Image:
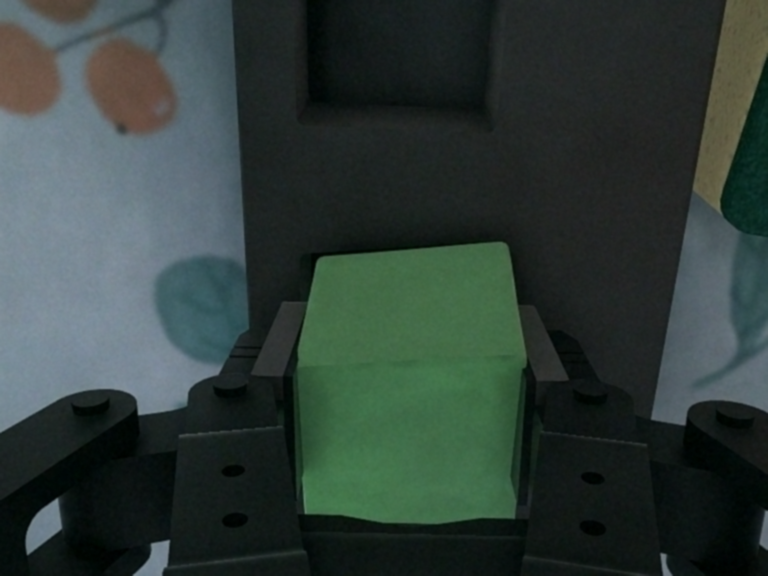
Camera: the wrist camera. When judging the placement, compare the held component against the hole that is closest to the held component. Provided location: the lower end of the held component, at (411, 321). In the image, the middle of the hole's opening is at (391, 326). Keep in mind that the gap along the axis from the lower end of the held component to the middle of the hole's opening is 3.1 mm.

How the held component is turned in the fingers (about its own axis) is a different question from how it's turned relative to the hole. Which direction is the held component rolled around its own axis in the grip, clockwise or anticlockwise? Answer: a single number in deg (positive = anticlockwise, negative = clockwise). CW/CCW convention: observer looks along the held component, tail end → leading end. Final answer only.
+1

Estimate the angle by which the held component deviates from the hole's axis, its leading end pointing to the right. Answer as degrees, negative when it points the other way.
+1

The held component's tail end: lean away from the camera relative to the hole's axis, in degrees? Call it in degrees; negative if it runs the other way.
+6

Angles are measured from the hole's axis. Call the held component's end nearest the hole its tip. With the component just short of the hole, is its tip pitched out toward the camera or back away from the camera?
Out toward the camera

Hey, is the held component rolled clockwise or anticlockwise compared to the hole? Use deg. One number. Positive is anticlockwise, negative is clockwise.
+1

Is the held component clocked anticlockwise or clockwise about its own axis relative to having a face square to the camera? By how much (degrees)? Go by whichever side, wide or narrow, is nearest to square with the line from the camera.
1 degree clockwise

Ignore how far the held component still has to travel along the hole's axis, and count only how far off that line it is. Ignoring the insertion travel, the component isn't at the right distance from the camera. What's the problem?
It's too close to the camera.

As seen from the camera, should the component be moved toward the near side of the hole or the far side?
far
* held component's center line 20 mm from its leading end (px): (411, 378)
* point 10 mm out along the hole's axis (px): (391, 348)
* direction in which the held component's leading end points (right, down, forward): [0.02, -0.49, 0.87]
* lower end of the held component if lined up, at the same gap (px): (391, 332)
